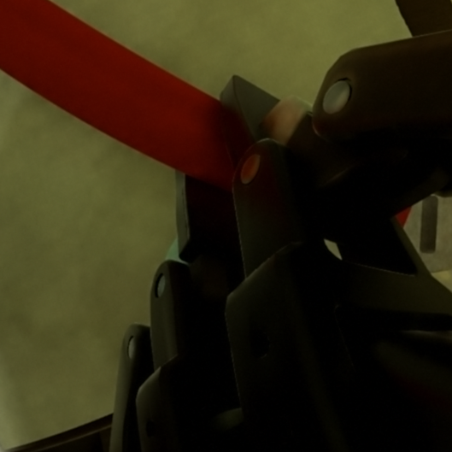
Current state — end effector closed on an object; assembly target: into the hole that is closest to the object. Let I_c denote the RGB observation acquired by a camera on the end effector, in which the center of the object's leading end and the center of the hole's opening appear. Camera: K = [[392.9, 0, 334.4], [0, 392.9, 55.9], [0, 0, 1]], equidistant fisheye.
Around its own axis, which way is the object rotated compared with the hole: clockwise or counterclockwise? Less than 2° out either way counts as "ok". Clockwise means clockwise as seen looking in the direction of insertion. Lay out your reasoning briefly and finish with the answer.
Across its leading end, its midline runs from (390, 245) to (410, 198)
Matched to the hole, that would run from (395, 246) to (405, 197)
So it's rolled about 14° clockwise
Final answer: Clockwise

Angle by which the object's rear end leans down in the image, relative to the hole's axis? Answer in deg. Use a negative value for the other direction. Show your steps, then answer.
Leading end at (400, 222)
50 mm back along its center line: (290, 179)
If it were straight, that would be at (273, 215)
The difference has a component of 36.1 px up in the image
At about 3.52 px/mm, that's 36.1 / 3.52 = 10.3 mm
Its rear end leans asin(10.3 / 50) = 12° that way, so its leading end points down in the image
Final answer: -12

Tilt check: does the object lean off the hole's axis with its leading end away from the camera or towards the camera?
Away

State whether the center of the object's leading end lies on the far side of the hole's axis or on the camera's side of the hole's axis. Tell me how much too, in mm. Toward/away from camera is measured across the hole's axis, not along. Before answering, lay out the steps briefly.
Leading end at (400, 222), hole at (428, 224)
Gap along the axis ≈ 14.6 mm
Pushed straight in, it lands at (427, 222)
Its miss has a component of 1.0 px away from the camera
Scale that way ≈ 1.98 px/mm
Offset = 1.0 / 1.98 = 0.5 mm
Final answer: Far side, 0.5 mm

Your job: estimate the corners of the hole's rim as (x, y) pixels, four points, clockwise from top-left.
(422, 195), (438, 195), (435, 254), (419, 252)

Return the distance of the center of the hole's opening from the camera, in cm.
15.4 cm

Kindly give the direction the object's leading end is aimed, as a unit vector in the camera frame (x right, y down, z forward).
[0.71, 0.49, 0.51]
